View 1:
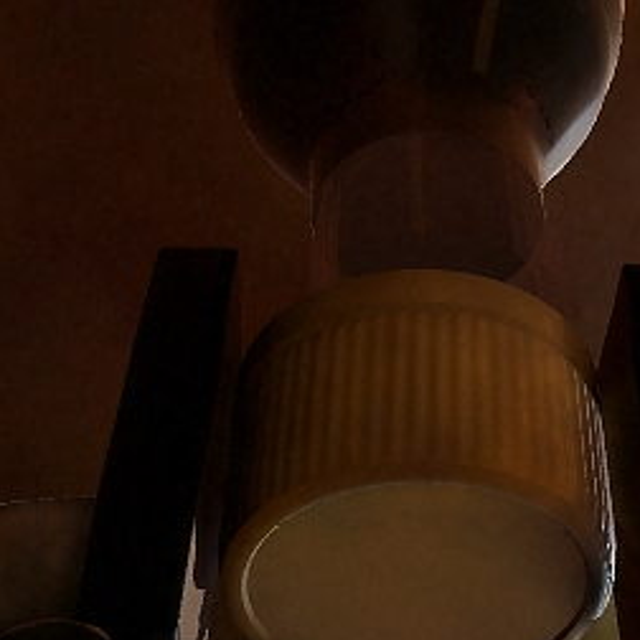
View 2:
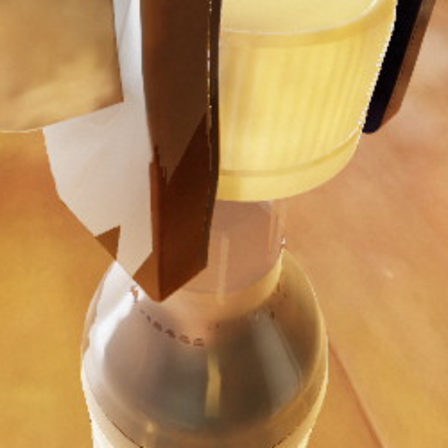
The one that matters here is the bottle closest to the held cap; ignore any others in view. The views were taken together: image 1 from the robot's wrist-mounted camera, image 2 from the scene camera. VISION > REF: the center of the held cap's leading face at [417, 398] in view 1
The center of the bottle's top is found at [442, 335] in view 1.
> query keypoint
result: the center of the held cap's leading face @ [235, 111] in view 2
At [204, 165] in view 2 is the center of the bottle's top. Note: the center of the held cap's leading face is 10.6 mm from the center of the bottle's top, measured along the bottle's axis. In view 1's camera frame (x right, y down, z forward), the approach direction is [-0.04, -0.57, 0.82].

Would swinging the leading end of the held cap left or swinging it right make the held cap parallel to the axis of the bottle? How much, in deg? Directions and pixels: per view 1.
left, 1 degree

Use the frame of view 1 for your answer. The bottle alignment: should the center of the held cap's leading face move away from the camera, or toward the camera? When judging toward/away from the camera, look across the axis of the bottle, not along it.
away

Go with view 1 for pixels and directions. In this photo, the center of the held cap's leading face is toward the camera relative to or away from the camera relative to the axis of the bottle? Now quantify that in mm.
toward, 3.2 mm

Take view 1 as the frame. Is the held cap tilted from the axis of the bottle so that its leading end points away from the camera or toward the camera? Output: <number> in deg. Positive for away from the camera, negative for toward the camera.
-1

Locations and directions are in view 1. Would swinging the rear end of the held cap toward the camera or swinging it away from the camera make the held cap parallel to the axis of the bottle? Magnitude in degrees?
toward, 1 degree
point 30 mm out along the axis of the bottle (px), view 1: [458, 608]
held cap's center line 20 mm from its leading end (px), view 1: [418, 596]
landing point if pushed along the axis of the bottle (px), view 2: [231, 165]
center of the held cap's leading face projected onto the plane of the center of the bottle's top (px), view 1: [414, 313]

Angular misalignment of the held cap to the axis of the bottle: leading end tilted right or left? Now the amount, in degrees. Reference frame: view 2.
0 degrees
